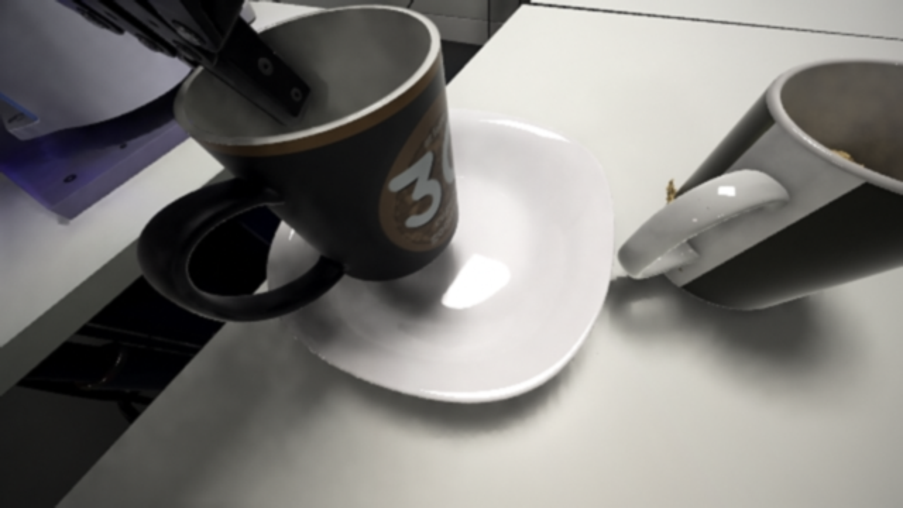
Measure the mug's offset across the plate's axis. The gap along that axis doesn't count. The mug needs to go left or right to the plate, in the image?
Right
